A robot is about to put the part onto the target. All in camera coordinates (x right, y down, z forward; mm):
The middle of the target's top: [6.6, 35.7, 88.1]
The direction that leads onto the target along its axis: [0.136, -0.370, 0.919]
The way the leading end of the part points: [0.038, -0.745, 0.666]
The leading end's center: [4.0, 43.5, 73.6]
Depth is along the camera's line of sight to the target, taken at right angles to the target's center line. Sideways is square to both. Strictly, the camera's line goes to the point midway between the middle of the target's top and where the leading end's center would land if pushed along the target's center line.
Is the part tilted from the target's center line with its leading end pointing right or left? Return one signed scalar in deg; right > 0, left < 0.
-6.0
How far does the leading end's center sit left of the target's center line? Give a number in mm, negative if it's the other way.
0
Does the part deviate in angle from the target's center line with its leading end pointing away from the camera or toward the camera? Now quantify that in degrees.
toward, 26.2°
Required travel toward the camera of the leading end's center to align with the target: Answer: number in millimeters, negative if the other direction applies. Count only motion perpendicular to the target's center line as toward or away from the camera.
2
